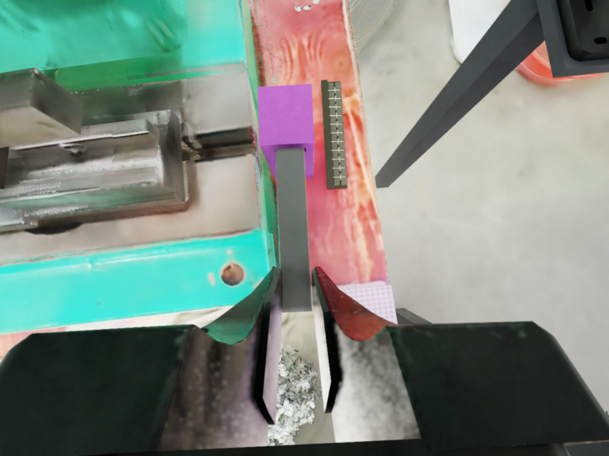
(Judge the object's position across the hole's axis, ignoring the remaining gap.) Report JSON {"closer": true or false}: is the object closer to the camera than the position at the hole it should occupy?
{"closer": true}
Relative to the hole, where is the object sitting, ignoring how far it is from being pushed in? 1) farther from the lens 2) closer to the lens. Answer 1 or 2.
2
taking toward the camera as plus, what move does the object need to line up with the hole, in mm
-8.6 mm
